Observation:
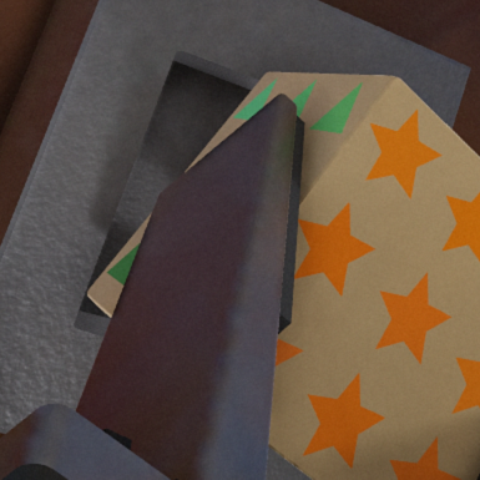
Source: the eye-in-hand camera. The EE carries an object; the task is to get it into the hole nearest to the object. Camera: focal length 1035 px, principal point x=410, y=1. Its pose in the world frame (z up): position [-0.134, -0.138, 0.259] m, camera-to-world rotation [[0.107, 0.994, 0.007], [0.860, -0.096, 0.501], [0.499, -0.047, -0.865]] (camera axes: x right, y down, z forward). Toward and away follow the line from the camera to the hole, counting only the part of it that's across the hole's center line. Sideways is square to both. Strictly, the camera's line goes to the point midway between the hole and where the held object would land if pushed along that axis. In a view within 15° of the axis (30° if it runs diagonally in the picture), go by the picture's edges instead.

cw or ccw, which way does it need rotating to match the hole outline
ccw

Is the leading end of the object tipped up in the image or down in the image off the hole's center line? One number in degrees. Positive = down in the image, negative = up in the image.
0

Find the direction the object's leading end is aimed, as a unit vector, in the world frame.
[0.00, 0.01, -1.00]

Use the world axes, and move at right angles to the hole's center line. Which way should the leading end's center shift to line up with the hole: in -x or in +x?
-x

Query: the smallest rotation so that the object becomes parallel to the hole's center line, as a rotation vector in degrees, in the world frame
[0, 0, 0]

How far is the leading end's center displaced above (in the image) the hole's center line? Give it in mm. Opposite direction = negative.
-4.7

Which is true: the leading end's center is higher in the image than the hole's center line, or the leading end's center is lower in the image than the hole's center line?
Lower

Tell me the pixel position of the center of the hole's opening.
x=253, y=224

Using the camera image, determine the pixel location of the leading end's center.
x=278, y=259

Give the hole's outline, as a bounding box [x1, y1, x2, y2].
[71, 48, 405, 390]

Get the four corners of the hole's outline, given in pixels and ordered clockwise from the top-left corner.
x=177, y=48, x=405, y=137, x=325, y=390, x=71, y=328

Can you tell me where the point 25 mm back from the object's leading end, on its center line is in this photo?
x=330, y=282

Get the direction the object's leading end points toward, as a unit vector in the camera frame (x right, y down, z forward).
[-0.49, 0.05, 0.87]

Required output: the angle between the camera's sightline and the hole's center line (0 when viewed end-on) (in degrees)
23

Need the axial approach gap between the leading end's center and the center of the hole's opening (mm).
13.5

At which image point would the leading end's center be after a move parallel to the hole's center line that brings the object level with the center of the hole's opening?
x=253, y=248

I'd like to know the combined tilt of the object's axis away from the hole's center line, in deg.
0
